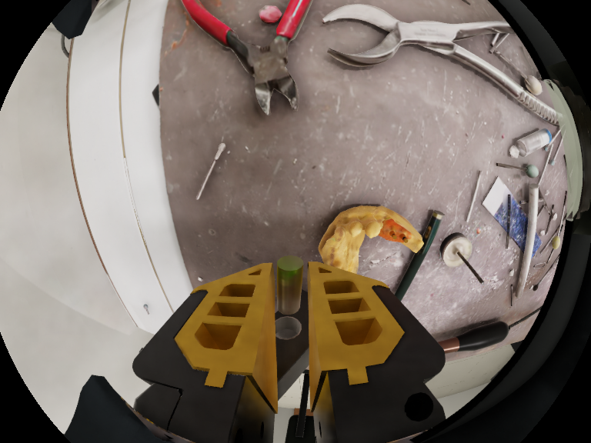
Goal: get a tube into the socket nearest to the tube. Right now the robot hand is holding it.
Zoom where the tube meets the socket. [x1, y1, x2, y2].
[210, 240, 340, 370]
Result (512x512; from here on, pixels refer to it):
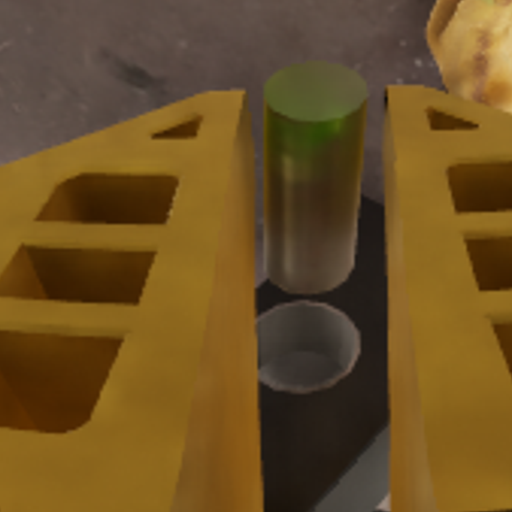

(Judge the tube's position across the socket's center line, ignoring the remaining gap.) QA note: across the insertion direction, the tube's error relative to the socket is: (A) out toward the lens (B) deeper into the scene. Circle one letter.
A

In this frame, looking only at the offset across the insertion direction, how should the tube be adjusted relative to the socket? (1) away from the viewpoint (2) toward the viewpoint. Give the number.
1

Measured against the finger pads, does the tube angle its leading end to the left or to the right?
left

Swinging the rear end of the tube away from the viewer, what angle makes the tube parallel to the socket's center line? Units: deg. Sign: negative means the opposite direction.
-1
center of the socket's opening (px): [301, 345]
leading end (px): [308, 261]
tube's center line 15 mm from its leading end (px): [311, 171]
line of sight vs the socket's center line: 38°
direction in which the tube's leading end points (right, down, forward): [-0.04, 0.92, 0.39]
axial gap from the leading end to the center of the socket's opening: 23 mm
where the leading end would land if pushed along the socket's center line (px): [305, 369]
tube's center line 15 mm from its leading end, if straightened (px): [311, 172]
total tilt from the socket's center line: 1°
